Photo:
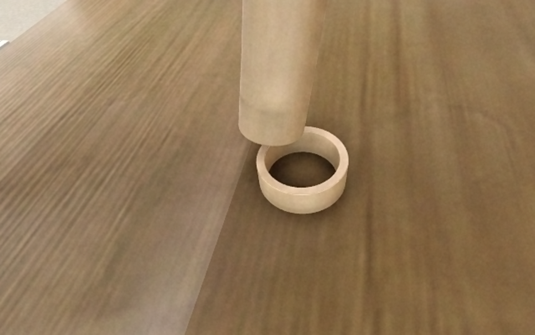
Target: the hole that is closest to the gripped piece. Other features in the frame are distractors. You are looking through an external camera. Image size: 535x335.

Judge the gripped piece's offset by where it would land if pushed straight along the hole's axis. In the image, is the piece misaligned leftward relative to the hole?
Yes
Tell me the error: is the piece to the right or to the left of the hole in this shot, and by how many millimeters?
To the left, 12.8 millimeters
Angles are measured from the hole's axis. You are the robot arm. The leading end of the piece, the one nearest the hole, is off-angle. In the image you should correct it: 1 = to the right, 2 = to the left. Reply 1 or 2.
1
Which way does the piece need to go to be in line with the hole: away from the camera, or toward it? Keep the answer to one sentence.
It needs to go toward the camera.
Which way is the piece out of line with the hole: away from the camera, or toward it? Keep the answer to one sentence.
It is out of line away from the camera.
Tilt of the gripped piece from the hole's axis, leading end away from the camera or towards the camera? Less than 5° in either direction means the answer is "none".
Towards
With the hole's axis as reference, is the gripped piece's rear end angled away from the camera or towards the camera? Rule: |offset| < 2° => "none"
Away
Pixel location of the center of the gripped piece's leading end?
(271, 127)
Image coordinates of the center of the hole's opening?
(301, 157)
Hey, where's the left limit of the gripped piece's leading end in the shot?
(238, 125)
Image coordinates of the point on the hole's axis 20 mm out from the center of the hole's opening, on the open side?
(301, 123)
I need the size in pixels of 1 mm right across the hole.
2.3
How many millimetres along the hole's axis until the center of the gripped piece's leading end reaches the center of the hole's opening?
7.0 mm
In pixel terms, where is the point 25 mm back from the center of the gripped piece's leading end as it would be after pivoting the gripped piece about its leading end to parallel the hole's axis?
(266, 80)
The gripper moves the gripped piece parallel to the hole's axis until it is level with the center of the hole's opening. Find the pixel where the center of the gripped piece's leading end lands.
(272, 138)
